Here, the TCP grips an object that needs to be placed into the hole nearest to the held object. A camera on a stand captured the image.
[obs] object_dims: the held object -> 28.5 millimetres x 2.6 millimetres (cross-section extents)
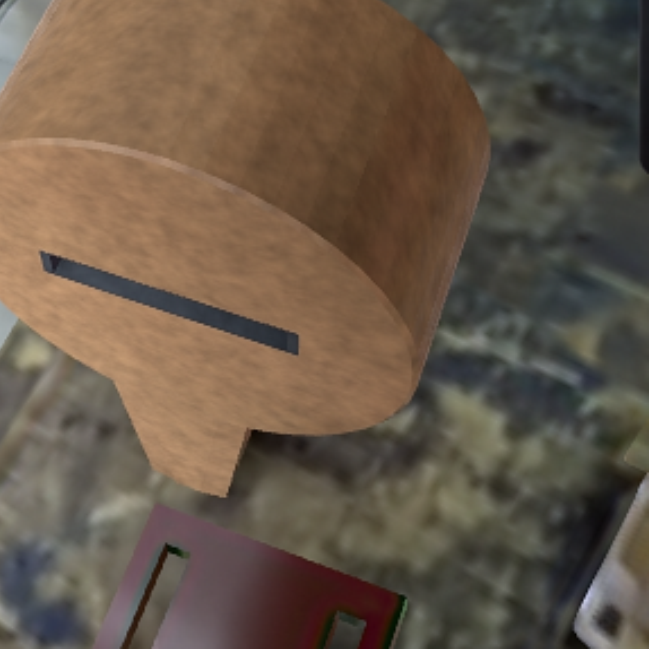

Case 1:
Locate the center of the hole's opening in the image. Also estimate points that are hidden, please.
(164, 301)
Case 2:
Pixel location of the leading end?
(276, 551)
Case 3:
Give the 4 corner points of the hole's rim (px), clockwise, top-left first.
(48, 253), (287, 331), (287, 351), (53, 273)
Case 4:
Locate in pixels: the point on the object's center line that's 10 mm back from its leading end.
(244, 635)
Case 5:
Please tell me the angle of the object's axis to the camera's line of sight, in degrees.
71
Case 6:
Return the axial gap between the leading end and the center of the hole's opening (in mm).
23.1
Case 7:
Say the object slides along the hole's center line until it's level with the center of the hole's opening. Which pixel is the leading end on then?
(339, 375)
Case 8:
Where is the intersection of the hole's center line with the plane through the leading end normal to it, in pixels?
(91, 465)
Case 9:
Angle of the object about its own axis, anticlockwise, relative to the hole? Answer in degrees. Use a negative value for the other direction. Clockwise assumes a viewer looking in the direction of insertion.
6
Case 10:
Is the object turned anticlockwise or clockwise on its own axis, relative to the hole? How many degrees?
6° anticlockwise
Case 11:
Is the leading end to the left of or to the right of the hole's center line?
right
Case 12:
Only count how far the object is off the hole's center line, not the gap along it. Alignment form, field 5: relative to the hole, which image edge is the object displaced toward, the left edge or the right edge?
Right edge
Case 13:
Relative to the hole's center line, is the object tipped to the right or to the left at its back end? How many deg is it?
1° left
